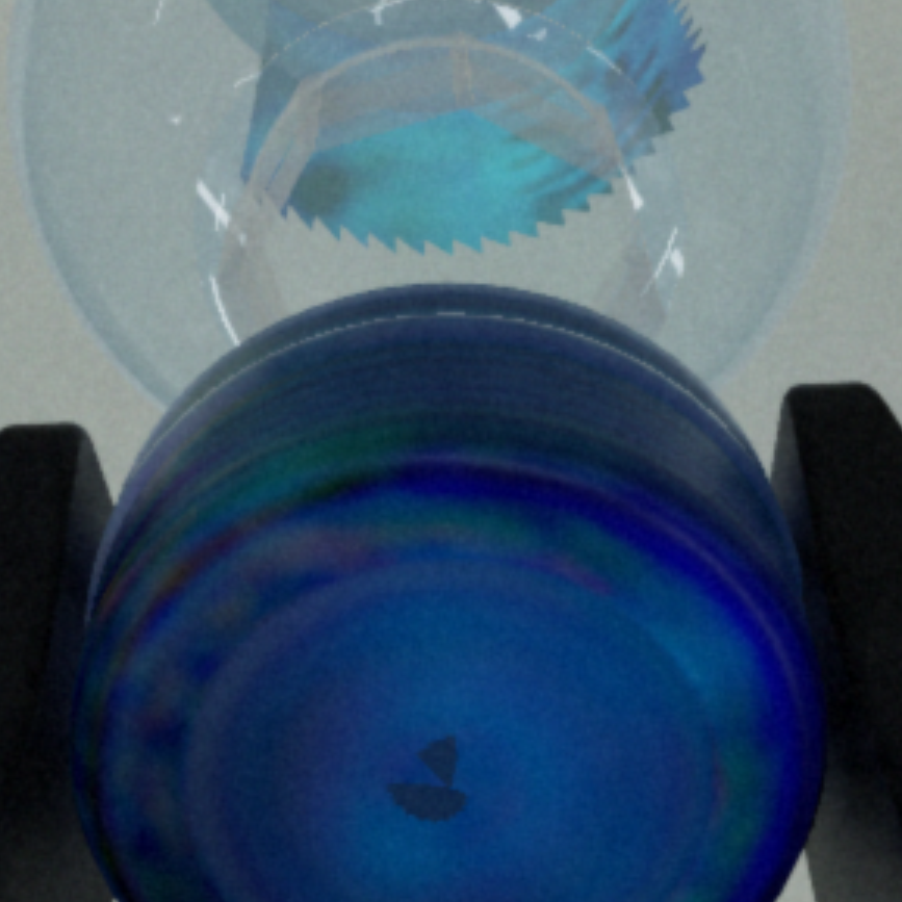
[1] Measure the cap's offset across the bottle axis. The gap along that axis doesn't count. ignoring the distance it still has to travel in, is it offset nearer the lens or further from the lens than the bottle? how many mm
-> further from the lens, 1.9 mm
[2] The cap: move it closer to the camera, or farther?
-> Closer
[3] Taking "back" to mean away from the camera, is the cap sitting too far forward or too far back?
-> too far back
